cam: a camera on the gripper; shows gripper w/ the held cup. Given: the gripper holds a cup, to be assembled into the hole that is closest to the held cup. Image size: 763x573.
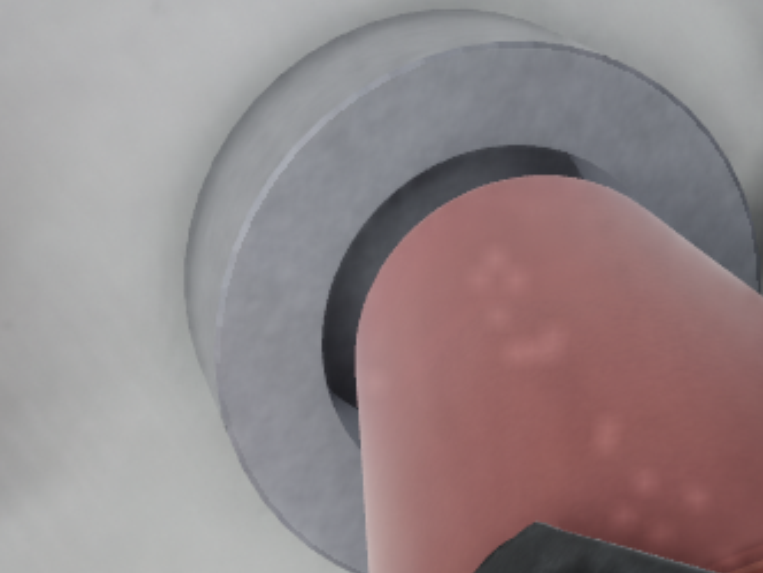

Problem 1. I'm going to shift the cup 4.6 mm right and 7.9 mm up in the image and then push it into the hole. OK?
No. That move goes the wrong way. Swing the cup's tail end 6° right and 6° up in the image, pivoting on its leading end. Move the cup 4.6 mm right and 7.9 mm down in the image. Then push it straight in.
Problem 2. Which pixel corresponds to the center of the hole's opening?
[503, 326]
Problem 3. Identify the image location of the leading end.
[526, 335]
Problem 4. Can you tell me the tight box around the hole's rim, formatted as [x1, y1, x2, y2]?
[322, 146, 672, 500]
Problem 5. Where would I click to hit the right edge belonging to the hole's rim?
[672, 307]
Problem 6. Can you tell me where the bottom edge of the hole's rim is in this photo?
[502, 499]
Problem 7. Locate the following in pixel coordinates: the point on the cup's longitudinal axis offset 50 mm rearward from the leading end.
[608, 487]
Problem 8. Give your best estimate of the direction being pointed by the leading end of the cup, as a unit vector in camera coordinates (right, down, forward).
[-0.20, -0.26, 0.94]
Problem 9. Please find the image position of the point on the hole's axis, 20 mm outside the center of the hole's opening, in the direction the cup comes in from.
[539, 363]
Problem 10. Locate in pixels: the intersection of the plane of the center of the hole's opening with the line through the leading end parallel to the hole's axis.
[480, 289]
